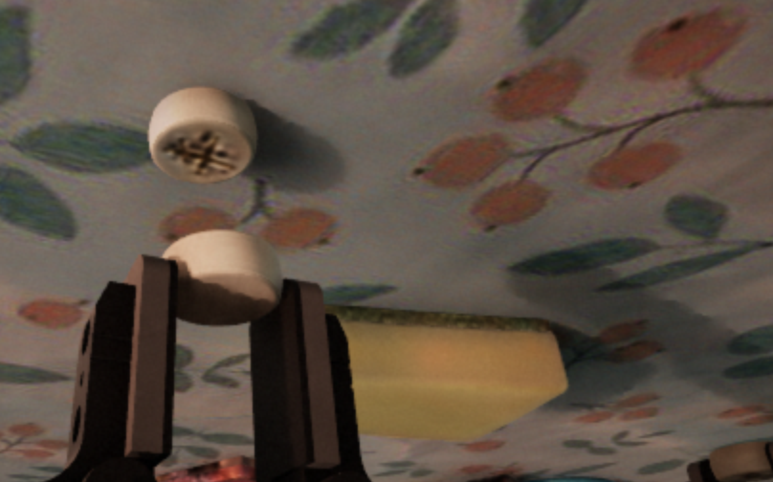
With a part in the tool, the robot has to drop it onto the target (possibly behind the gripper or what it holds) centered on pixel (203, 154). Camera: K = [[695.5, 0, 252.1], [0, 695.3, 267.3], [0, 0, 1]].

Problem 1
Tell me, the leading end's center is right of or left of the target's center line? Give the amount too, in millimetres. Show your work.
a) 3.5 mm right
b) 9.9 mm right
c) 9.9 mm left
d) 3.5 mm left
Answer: Leading end at [220, 259], target at [203, 154]
Gap along the axis ≈ 28.5 mm
Pushed straight on, it lands at [218, 149]
Its miss has a component of 15.5 px right
Scale that way ≈ 4.43 px/mm
Offset = 15.5 / 4.43 = 3.5 mm
So: a
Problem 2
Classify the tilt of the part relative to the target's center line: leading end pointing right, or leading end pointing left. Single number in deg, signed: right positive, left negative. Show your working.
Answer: Leading end at [220, 259]
10 mm back along its center line: [221, 302]
If it were straight, that would be at [220, 302]
The difference has a component of 0.8 px right
At about 5.05 px/mm, that's 0.8 / 5.05 = 0.2 mm
Its rear end leans asin(0.2 / 10) = 1° that way, so its leading end points left
So: -1
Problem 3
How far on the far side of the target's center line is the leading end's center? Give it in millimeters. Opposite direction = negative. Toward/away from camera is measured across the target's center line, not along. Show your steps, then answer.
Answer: Leading end at [220, 259], target at [203, 154]
Gap along the axis ≈ 28.5 mm
Pushed straight on, it lands at [218, 149]
Its miss has a component of 5.1 px towards the camera
Scale that way ≈ 2.81 px/mm
Offset = 5.1 / 2.81 = 1.8 mm
So: -1.8
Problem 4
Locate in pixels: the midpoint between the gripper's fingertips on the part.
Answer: [217, 318]
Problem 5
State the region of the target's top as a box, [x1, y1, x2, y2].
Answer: [150, 119, 255, 185]
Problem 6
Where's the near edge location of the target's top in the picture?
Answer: [202, 119]
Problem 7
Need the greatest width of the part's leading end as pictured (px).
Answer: 117 px
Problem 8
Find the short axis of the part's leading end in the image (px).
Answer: 60 px
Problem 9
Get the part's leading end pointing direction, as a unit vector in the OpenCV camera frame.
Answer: [-0.05, -0.87, 0.50]
